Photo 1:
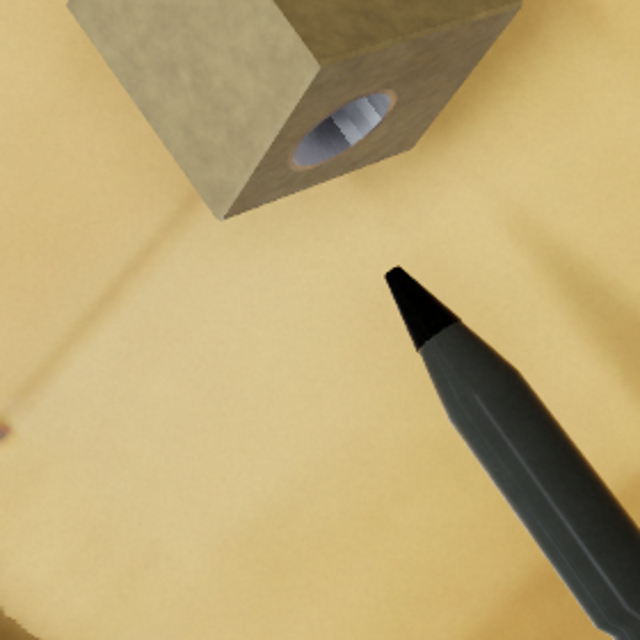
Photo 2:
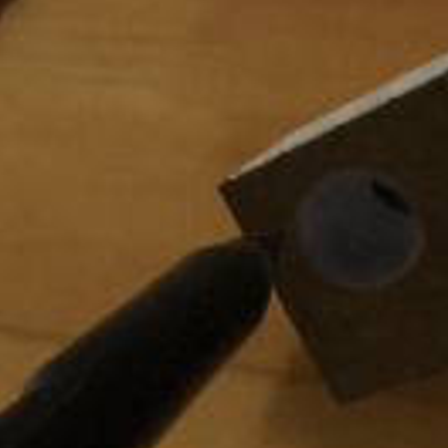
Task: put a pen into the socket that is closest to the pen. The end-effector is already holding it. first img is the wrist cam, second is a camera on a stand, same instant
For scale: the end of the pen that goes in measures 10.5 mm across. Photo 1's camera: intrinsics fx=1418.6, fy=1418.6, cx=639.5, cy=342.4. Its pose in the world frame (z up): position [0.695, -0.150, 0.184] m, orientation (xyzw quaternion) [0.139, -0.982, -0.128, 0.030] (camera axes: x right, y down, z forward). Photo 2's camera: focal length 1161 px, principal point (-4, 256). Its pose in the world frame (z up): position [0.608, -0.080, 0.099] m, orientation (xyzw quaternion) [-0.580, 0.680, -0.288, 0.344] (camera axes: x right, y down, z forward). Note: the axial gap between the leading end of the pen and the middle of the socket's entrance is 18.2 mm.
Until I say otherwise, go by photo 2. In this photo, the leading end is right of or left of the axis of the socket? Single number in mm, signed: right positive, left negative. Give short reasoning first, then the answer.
Leading end at (277, 237), socket at (357, 229)
Gap along the axis ≈ 18.2 mm
Pushed straight in, it lands at (327, 193)
Its miss has a component of 33.9 px left
Scale that way ≈ 8.25 px/mm
Offset = 33.9 / 8.25 = 4.1 mm
So: -4.1

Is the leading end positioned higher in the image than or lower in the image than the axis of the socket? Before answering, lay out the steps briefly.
Leading end at (277, 237), socket at (357, 229)
Gap along the axis ≈ 18.2 mm
Pushed straight in, it lands at (327, 193)
Its miss has a component of 30.4 px up in the image
Scale that way ≈ 7.71 px/mm
Offset = 30.4 / 7.71 = 3.9 mm
So: Higher
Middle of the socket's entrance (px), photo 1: (342, 130)
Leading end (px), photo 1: (391, 271)
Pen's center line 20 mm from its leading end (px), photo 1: (492, 407)
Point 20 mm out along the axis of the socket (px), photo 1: (437, 263)
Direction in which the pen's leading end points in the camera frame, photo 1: [-0.60, -0.80, 0.07]
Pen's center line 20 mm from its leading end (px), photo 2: (210, 301)
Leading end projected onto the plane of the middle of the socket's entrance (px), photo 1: (303, 148)
